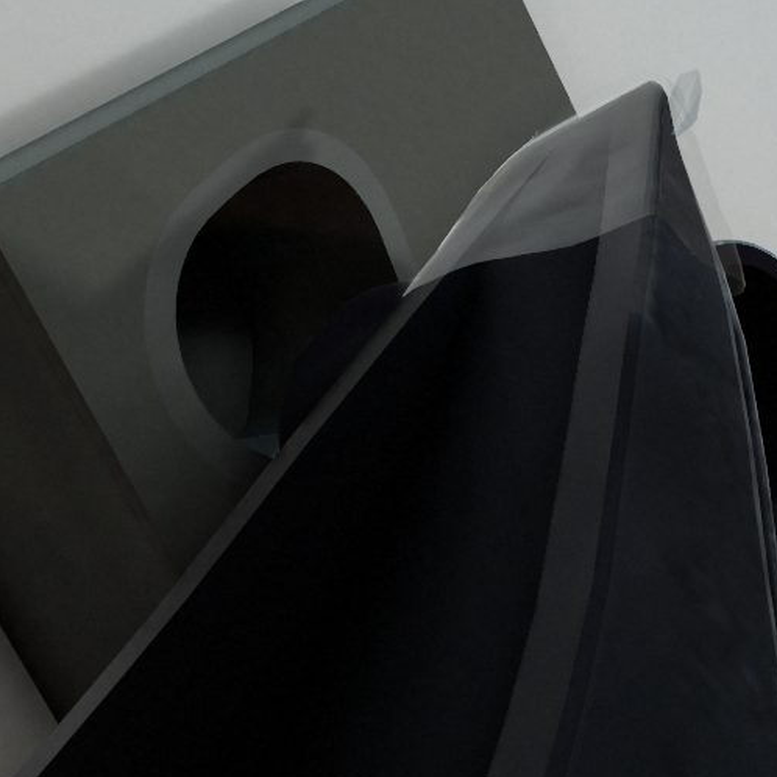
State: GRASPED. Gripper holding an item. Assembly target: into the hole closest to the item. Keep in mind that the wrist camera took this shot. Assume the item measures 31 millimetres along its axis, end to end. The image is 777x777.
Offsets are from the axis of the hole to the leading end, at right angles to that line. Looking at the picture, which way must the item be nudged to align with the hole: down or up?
Up

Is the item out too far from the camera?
No

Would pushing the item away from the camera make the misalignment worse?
No

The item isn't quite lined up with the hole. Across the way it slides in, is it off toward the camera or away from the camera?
toward
